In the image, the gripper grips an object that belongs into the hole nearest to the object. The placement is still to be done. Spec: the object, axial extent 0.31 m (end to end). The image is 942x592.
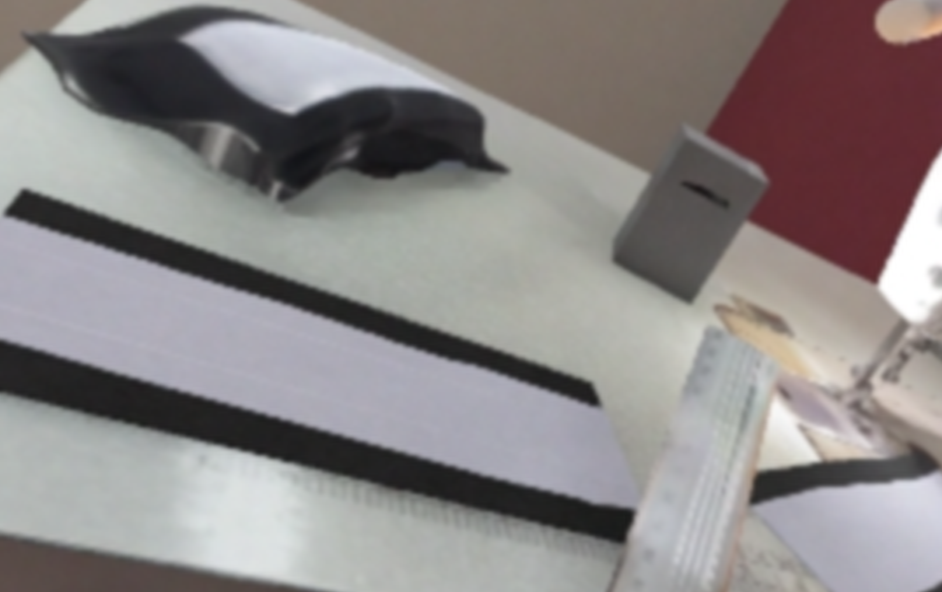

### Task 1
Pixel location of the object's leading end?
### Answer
[744, 343]

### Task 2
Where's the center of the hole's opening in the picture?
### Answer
[705, 192]

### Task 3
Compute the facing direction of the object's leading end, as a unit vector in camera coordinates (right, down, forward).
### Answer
[0.32, -0.55, 0.77]

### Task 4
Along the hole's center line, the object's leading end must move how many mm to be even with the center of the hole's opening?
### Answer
Can't tell exactly from nearly end-on: probably 179 to 229 mm. A side view would help.

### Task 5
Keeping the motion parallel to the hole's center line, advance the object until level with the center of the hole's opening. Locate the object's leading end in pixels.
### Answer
[702, 198]

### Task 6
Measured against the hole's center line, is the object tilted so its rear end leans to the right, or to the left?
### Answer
Left

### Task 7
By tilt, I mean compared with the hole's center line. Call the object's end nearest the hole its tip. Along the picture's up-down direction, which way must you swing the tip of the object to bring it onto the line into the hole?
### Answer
Downward

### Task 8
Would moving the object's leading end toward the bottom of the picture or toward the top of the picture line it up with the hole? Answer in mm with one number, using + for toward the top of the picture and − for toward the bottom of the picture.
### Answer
3.4

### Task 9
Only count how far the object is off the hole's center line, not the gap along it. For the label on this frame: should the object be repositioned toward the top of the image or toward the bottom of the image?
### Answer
Top
